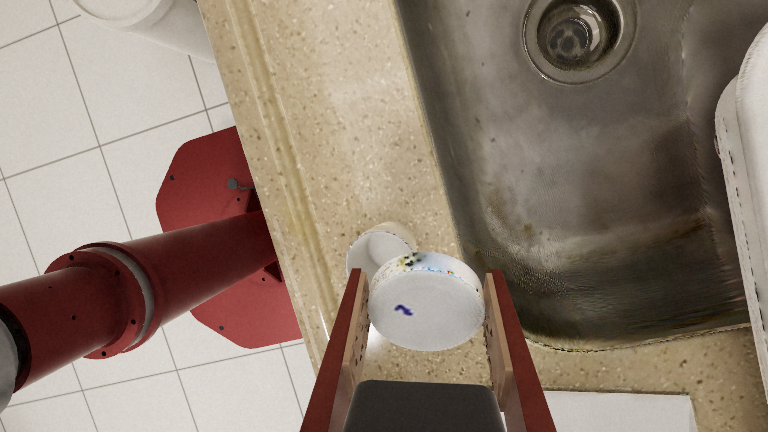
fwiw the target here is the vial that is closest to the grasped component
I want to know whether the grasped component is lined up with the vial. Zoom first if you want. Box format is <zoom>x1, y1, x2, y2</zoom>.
<zoom>310, 140, 560, 390</zoom>
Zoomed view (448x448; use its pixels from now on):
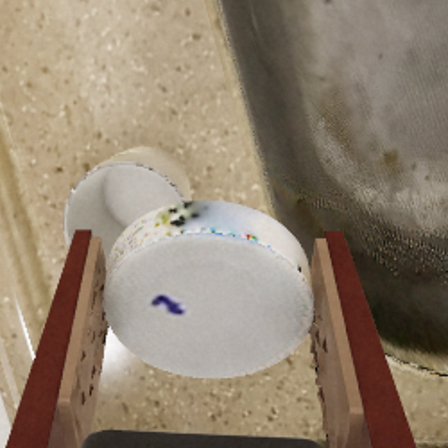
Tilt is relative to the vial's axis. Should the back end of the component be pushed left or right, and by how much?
Left, 8°
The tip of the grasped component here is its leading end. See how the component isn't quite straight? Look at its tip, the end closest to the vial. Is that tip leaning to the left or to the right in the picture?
Left
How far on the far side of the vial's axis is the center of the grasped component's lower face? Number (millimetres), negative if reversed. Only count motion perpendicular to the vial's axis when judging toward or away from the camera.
-10.3
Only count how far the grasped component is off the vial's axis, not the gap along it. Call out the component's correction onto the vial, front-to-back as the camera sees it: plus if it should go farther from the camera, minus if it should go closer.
+10.3 mm
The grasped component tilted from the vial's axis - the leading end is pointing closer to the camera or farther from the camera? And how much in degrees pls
closer, 24°
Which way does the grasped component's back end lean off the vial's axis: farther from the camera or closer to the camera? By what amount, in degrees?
farther, 24°
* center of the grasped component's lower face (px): [206, 277]
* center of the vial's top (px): [126, 225]
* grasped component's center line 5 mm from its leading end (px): [206, 294]
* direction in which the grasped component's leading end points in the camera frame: [0.09, -0.54, 0.84]
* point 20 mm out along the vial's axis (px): [115, 244]
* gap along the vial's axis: 53.1 mm
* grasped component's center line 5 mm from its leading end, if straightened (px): [206, 285]
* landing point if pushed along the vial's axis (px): [210, 216]
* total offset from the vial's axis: 25.2 mm
